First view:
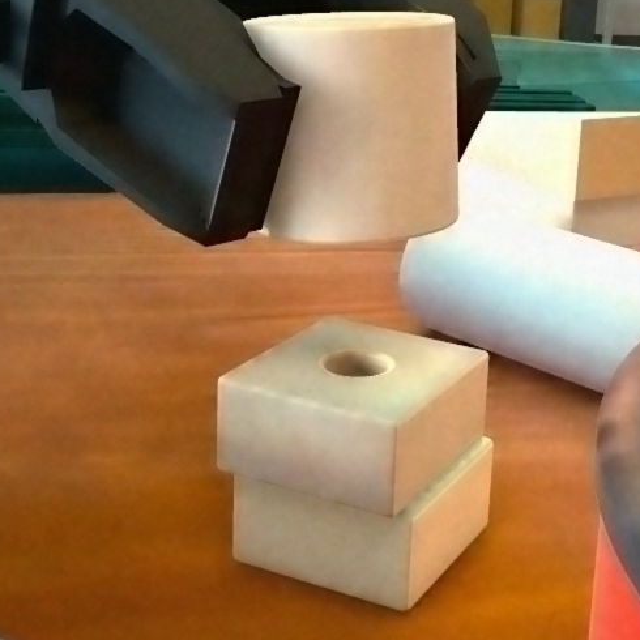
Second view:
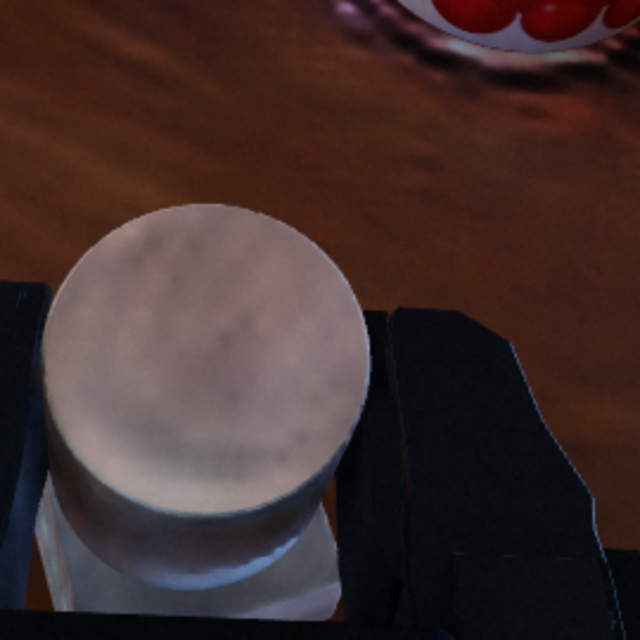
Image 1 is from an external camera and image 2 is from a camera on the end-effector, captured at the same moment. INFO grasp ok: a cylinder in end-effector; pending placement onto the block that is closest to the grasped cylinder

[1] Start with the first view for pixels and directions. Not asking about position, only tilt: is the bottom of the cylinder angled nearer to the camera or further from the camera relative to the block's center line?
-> nearer
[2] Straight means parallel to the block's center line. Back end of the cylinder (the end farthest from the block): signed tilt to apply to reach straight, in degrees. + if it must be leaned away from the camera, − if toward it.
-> -3.4°
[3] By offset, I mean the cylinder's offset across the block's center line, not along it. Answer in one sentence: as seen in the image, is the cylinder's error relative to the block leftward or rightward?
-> Its error is leftward.
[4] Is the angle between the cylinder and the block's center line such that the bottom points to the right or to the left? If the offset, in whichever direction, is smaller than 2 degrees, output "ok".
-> right
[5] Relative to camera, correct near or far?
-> Near
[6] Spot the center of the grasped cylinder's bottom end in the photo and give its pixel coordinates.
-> [356, 221]
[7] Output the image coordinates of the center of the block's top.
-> [359, 363]
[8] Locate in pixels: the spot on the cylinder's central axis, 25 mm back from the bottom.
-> [349, 49]
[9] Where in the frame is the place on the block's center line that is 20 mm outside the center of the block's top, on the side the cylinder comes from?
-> [364, 235]
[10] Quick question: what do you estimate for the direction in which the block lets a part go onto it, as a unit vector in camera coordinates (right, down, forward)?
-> [-0.07, 0.96, 0.26]
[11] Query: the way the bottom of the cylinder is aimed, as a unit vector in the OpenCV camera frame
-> [0.01, 0.98, 0.21]
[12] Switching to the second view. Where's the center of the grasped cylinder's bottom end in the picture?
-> [191, 447]
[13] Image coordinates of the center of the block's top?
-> [186, 501]
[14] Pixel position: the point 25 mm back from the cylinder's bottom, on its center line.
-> [205, 367]
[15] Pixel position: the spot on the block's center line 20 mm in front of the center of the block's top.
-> [193, 435]
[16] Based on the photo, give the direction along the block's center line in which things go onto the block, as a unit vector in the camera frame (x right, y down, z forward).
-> [-0.13, 0.59, 0.80]
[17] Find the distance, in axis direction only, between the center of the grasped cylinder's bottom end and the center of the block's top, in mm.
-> 21.6 mm
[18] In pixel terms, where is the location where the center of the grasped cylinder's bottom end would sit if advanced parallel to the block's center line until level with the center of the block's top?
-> [183, 518]
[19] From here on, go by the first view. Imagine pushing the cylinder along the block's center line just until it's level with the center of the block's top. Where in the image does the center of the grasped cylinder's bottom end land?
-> [351, 359]
